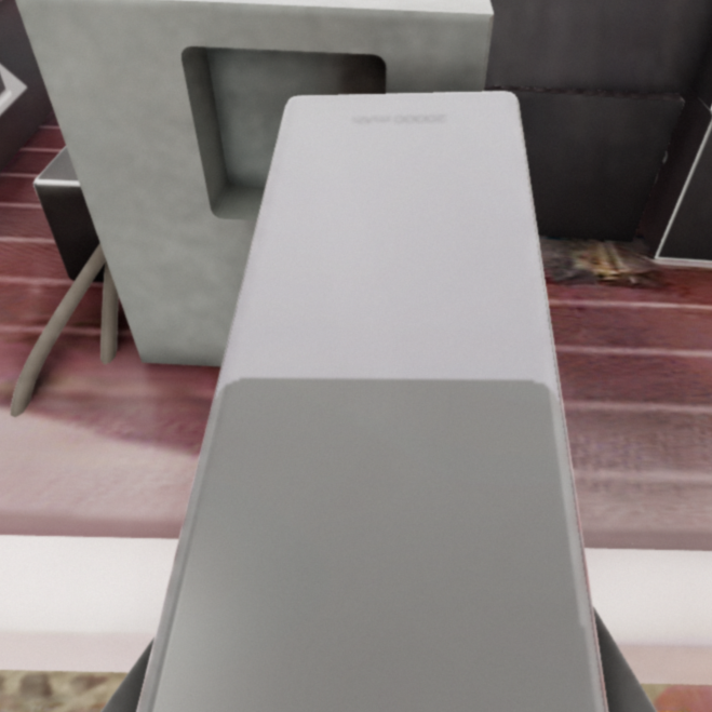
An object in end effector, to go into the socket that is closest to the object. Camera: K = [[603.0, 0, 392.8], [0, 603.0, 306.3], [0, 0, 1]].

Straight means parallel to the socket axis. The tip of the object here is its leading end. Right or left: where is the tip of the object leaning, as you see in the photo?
left
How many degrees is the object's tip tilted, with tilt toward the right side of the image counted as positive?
-3°
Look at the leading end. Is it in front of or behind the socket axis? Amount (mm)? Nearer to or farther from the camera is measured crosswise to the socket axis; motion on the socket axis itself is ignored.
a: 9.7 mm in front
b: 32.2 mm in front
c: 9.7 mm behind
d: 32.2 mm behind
a
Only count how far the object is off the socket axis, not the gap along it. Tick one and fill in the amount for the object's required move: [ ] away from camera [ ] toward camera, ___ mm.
Away from camera, 9.7 mm
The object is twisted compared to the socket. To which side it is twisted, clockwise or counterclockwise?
Counterclockwise
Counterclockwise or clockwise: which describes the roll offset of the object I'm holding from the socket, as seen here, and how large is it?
Counterclockwise, 4°.
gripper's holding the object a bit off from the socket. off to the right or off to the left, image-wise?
to the right
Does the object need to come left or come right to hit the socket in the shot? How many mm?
Left, 31.0 mm
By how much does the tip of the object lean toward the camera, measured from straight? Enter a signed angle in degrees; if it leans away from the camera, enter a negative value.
12°
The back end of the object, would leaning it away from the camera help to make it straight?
No
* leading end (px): [404, 176]
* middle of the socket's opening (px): [290, 145]
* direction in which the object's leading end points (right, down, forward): [0.04, -0.80, 0.60]
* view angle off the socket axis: 28°
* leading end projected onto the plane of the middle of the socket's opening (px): [406, 141]
